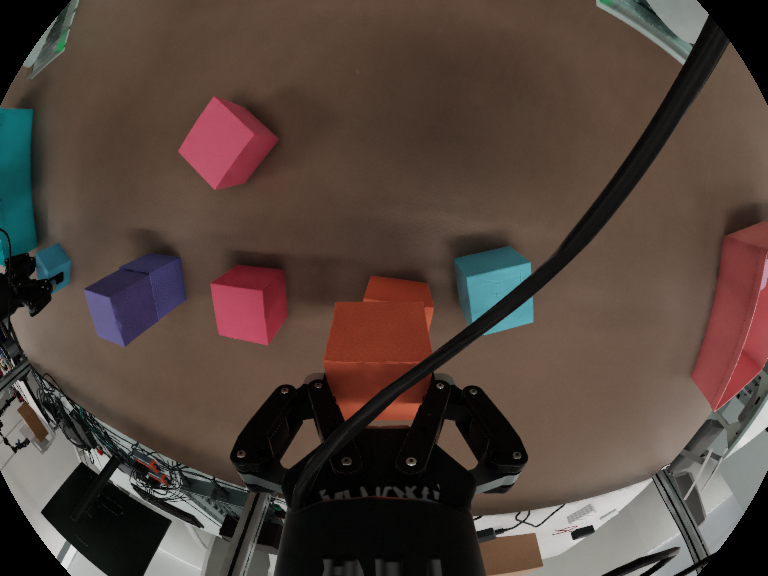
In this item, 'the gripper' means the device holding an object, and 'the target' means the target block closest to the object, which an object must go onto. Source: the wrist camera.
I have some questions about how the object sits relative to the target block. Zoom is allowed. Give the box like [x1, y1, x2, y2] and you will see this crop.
[310, 230, 530, 450]
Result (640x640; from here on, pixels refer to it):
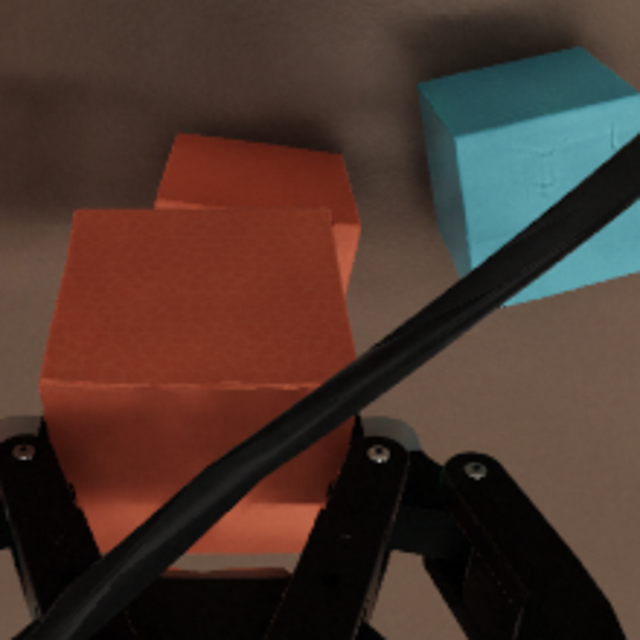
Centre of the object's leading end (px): (202, 300)
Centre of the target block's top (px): (245, 306)
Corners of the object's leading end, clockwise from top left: (72, 205), (331, 204), (313, 377), (93, 378)
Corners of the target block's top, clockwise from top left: (155, 199), (363, 225), (324, 398), (139, 376)
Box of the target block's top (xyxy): [139, 199, 363, 398]
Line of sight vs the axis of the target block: 32.0°
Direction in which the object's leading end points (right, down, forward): [-0.01, -0.54, 0.84]
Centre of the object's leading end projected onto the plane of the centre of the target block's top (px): (209, 241)
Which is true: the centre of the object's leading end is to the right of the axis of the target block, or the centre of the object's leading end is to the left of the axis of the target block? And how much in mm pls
12.0 mm left
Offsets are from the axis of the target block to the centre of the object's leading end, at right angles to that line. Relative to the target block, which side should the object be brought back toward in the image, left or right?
Right
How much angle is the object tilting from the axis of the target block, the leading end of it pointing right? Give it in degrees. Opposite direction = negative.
-4.0
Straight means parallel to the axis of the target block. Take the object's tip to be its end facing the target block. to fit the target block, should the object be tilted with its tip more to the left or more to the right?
right
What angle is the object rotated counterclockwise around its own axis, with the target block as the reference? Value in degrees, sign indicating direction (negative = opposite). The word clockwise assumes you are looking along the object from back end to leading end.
6.2
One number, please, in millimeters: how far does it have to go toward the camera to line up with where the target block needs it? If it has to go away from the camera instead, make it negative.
-21.5 mm
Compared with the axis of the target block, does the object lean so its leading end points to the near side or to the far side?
Near side
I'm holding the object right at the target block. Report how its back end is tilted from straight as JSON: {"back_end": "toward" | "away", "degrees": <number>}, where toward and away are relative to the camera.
{"back_end": "away", "degrees": 9.8}
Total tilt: 10.6°
